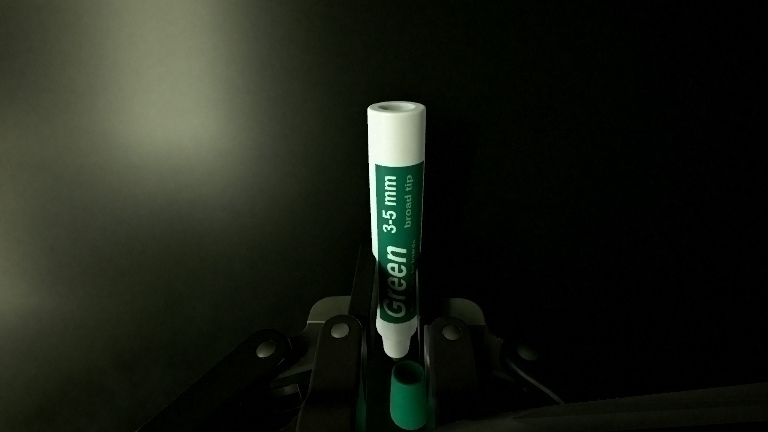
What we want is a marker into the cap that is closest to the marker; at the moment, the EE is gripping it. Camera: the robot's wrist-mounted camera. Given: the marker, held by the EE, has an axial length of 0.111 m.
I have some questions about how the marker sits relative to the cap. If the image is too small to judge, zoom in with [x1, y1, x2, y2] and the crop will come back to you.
[320, 280, 460, 420]
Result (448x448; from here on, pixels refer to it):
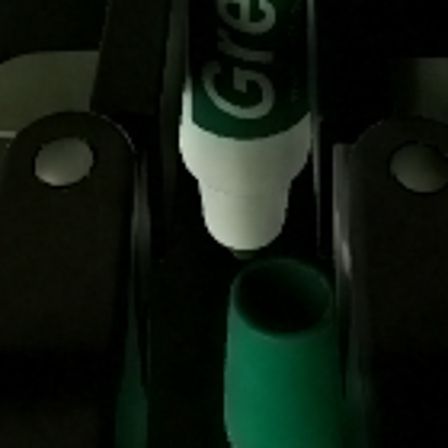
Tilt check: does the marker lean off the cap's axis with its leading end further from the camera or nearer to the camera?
Further
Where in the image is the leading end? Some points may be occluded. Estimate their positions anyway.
(244, 251)
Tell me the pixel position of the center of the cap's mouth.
(284, 294)
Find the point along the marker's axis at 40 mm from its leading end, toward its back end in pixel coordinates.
(244, 35)
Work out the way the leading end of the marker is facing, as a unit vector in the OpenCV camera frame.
[0.02, 0.87, 0.49]
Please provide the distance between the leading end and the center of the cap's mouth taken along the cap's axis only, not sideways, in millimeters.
7.2 mm
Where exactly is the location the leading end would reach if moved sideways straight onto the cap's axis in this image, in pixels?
(284, 253)
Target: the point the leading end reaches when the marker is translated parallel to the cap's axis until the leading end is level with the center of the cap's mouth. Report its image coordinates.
(244, 293)
